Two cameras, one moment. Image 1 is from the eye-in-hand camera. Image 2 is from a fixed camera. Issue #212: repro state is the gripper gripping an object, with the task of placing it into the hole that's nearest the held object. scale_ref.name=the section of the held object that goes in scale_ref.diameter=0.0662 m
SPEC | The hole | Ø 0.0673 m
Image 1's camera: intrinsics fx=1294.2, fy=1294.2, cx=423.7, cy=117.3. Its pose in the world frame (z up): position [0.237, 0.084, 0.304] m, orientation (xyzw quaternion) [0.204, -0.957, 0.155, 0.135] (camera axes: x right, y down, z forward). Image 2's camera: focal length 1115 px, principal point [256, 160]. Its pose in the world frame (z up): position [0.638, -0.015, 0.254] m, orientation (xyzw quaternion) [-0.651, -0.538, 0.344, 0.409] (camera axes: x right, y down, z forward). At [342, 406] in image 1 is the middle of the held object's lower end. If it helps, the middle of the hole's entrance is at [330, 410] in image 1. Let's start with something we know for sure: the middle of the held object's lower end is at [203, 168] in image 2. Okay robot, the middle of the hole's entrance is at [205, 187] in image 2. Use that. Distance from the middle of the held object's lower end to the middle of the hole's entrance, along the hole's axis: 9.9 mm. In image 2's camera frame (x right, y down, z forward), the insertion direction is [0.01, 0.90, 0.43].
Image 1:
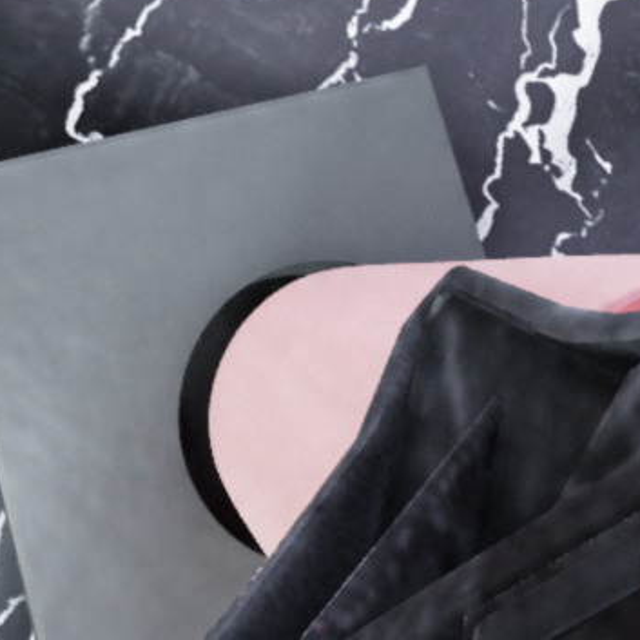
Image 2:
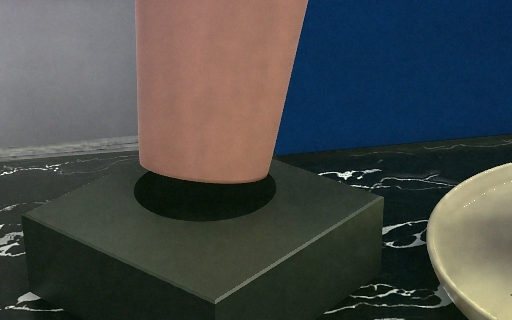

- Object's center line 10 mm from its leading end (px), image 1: [360, 415]
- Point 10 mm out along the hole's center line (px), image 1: [342, 408]
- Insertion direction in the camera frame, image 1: [-0.32, 0.24, 0.92]
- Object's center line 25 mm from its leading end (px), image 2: [209, 116]
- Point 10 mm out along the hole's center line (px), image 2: [204, 168]
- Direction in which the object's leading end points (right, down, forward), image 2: [-0.11, 0.97, 0.21]
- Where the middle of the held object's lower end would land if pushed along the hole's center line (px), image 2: [204, 187]
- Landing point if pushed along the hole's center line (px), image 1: [331, 408]
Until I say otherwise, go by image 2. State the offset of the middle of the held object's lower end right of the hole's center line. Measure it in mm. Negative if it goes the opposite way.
-0.5
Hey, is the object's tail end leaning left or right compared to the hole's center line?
Right
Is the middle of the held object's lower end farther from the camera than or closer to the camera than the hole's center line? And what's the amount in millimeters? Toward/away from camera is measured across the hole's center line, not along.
0.1 mm closer
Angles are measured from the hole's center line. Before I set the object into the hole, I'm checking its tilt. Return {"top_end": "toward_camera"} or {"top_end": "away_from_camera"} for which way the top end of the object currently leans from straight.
{"top_end": "away_from_camera"}
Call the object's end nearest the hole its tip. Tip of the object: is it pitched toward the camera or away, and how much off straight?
Toward, 13°
